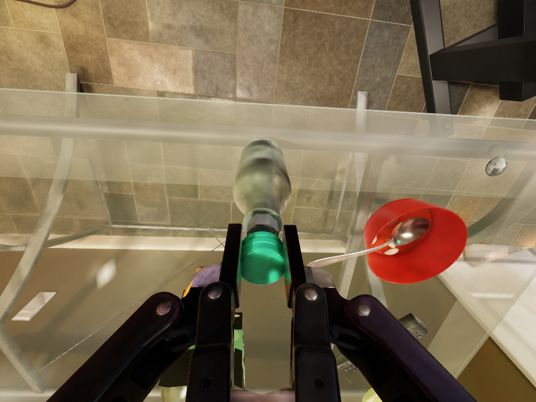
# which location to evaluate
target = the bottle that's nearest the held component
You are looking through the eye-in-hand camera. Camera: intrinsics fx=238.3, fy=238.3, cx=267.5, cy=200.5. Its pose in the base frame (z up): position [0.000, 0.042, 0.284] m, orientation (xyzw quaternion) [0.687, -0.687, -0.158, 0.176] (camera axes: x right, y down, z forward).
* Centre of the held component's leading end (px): (261, 249)
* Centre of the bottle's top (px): (262, 237)
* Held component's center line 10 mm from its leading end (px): (262, 261)
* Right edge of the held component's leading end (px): (283, 248)
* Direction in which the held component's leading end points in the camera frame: [-0.05, -0.47, 0.88]
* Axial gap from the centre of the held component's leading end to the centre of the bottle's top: 9 mm
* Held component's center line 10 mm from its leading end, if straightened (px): (261, 261)
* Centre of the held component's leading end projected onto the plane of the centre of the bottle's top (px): (261, 239)
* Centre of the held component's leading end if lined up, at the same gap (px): (262, 246)
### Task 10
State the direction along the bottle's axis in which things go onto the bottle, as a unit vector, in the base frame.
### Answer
[0.00, 0.00, -1.00]
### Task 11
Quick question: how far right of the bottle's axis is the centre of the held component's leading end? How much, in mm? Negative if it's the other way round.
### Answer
-1
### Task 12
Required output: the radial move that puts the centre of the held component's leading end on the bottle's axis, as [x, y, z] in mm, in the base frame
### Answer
[1.7, -0.6, 0.0]
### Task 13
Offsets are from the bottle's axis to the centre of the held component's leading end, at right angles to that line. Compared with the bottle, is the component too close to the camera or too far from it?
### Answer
Too far
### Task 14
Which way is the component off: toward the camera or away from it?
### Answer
Away from the camera, 2 mm.
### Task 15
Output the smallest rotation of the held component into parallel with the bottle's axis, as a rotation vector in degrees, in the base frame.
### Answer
[-1, 1, 0]
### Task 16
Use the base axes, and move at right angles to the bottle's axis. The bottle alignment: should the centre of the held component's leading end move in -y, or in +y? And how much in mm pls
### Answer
1 mm -y
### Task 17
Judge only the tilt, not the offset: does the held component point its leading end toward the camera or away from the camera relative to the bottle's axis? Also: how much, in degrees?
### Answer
1 degree toward
